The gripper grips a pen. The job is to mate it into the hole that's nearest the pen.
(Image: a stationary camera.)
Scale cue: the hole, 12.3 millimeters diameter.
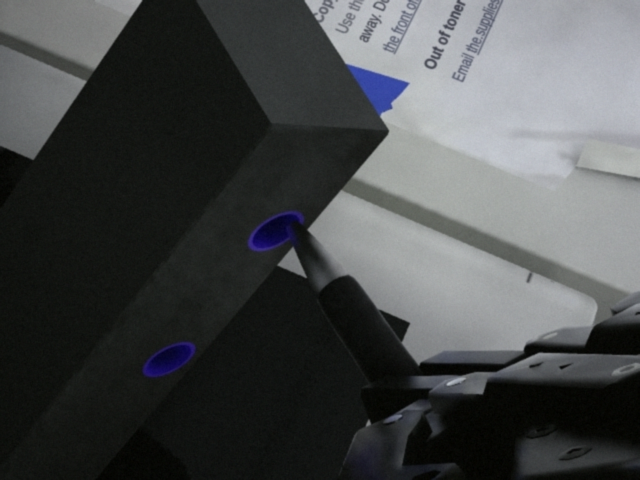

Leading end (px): (292, 225)
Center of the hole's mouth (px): (276, 231)
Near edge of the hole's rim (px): (269, 220)
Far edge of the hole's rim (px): (282, 241)
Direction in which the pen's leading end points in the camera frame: [-0.51, -0.75, 0.41]
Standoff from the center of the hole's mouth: 0.3 cm
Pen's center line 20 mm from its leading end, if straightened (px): (333, 293)
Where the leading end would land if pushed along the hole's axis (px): (286, 215)
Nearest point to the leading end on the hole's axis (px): (281, 240)
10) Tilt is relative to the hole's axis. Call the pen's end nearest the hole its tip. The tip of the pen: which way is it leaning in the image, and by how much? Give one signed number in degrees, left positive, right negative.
2.9°
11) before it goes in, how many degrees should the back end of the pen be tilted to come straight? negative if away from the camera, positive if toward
+1.7°
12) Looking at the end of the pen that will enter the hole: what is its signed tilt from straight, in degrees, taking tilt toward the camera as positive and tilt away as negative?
1.7°
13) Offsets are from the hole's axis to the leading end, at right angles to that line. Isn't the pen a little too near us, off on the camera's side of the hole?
Yes
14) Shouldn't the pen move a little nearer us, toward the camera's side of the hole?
No
